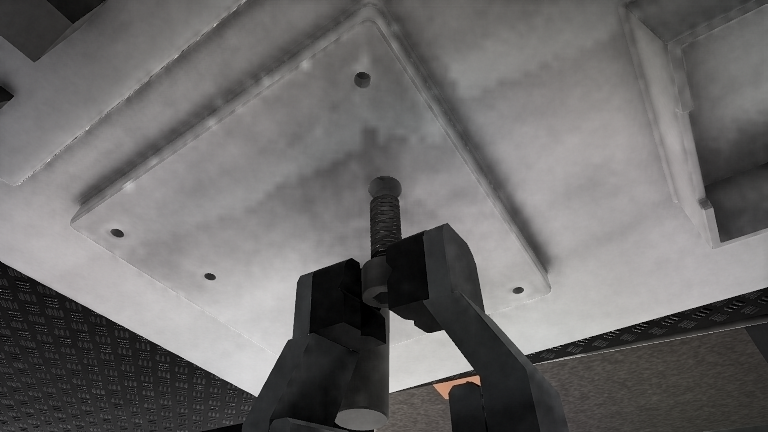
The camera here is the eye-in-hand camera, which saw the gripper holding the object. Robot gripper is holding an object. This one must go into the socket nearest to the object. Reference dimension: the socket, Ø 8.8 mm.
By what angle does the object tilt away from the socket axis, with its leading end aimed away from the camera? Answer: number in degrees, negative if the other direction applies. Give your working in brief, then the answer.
If it were straight, the object would be seen about 42° from end-on
It's seen about 53° from end-on
Its rear end leans 53 - 42 = 11° further from the camera, so its leading end points nearer to the camera
Answer: -11
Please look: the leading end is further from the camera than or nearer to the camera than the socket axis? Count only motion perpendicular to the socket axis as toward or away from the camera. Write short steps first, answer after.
Leading end at x=384, y=202, socket at x=385, y=189
Gap along the axis ≈ 1.4 mm
Pushed straight in, it lands at x=384, y=199
Its miss has a component of 9.7 px further from the camera
Scale that way ≈ 2.77 px/mm
Offset = 9.7 / 2.77 = 3.5 mm
Answer: Further
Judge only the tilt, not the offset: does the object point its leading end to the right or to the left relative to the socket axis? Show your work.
Leading end at x=384, y=202
20 mm back along its center line: x=387, y=266
If it were straight, that would be at x=383, y=258
The difference has a component of 4.2 px to the right
At about 4.1 px/mm, that's 4.2 / 4.1 = 1.0 mm
Its rear end leans asin(1.0 / 20) = 3° that way, so its leading end points to the left
Answer: Left
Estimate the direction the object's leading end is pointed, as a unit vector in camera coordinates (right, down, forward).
[-0.04, -0.81, 0.58]
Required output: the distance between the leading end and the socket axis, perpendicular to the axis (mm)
3.5 mm
